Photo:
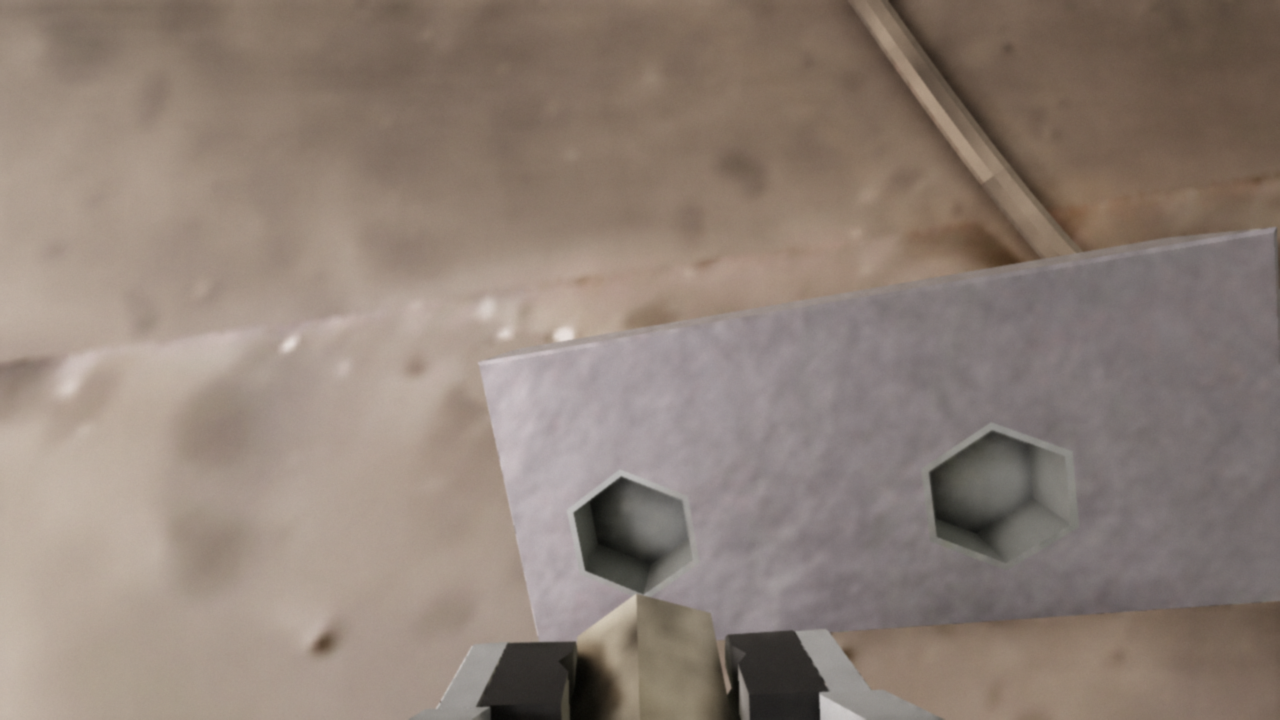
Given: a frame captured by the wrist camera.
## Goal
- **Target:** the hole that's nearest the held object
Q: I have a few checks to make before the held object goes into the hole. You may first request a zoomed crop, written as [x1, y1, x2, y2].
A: [430, 280, 870, 720]
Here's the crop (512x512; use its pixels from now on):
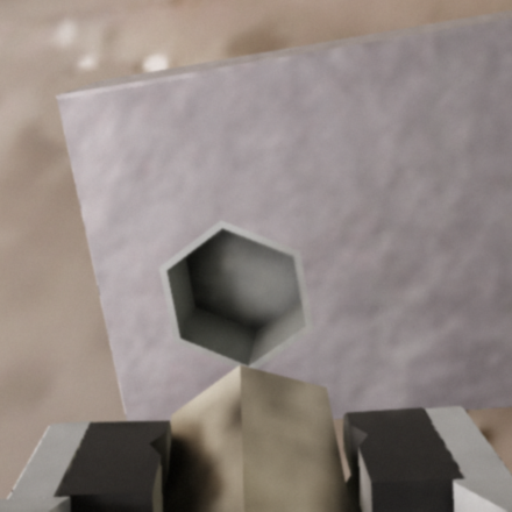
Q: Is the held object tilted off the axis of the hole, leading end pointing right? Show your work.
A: Leading end at (257, 435)
10 mm back along its center line: (261, 505)
If it were straight, that would be at (246, 492)
The difference has a component of 17.6 px right
At about 8.52 px/mm, that's 17.6 / 8.52 = 2.1 mm
Its rear end leans asin(2.1 / 10) = 12° that way, so its leading end points left
Answer: No
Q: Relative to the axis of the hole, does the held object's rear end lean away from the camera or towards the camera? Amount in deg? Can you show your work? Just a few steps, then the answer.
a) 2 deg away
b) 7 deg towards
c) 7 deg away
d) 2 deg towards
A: Leading end at (257, 435)
10 mm back along its center line: (261, 505)
If it were straight, that would be at (246, 492)
The difference has a component of 9.5 px away from the camera
At about 7.36 px/mm, that's 9.5 / 7.36 = 1.3 mm
Its rear end leans asin(1.3 / 10) = 7° that way, so its leading end points towards the camera
Answer: c
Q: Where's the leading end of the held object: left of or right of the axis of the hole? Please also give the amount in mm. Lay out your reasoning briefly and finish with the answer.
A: Leading end at (257, 435), hole at (235, 298)
Gap along the axis ≈ 36.5 mm
Pushed straight in, it lands at (281, 307)
Its miss has a component of 46.6 px right
Scale that way ≈ 5.25 px/mm
Offset = 46.6 / 5.25 = 8.9 mm
Answer: Right, 8.9 mm
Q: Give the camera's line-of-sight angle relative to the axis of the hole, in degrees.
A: 28 deg
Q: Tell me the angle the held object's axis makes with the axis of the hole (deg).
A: 14 deg
